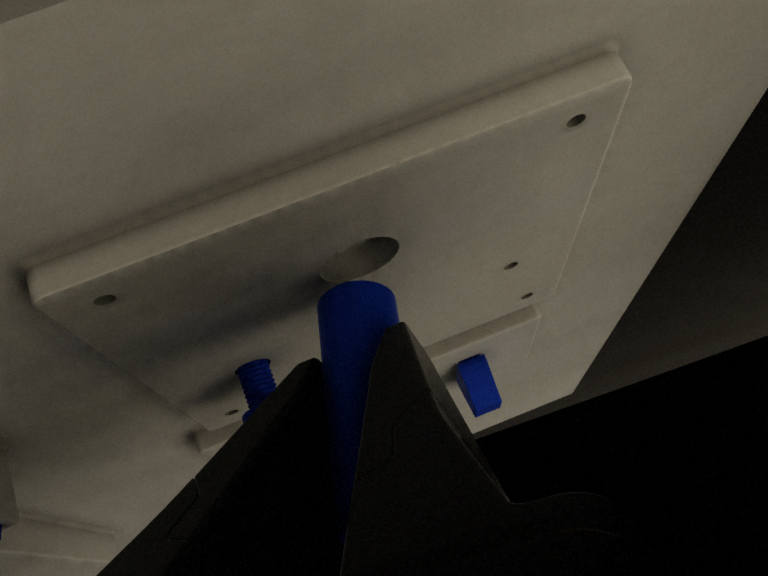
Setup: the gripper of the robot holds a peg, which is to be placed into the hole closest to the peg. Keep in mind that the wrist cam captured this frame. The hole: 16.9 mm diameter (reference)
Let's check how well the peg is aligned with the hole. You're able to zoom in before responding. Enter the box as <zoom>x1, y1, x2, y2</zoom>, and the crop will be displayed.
<zoom>210, 130, 480, 400</zoom>
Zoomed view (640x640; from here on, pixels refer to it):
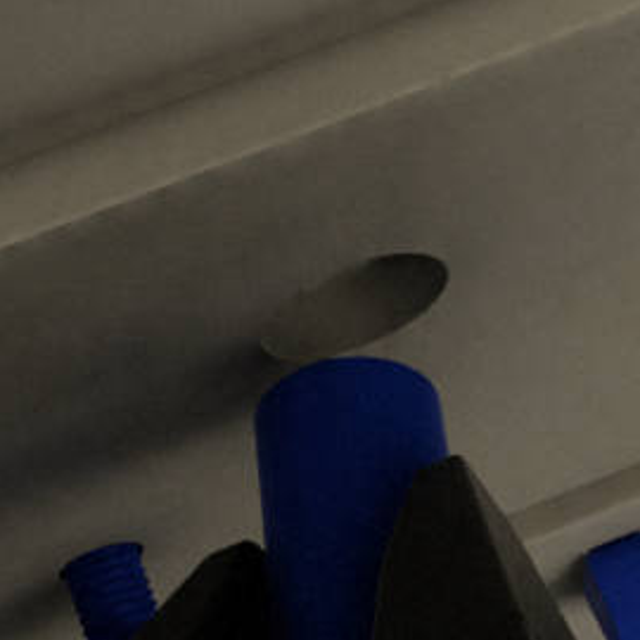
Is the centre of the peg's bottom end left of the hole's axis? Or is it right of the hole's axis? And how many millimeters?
Left, 4.1 mm
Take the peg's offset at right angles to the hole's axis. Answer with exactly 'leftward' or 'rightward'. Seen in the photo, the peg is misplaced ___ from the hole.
leftward
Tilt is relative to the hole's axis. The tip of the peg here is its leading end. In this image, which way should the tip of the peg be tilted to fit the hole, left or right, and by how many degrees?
Left, 11 degrees
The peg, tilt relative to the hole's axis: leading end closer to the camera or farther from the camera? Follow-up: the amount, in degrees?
Farther, 17 degrees
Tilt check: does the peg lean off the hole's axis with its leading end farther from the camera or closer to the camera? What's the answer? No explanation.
Farther
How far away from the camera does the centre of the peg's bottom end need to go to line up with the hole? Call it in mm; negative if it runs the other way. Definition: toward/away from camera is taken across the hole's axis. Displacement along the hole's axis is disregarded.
-1.7
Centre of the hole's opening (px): (355, 309)
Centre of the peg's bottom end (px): (347, 412)
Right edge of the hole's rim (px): (447, 272)
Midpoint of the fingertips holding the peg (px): (371, 524)
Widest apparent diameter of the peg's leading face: 187 px
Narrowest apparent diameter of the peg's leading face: 113 px
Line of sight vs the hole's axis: 66 degrees
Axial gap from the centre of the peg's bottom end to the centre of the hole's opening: 7.9 mm
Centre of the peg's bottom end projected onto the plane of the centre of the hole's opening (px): (315, 334)
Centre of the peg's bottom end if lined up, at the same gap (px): (388, 387)
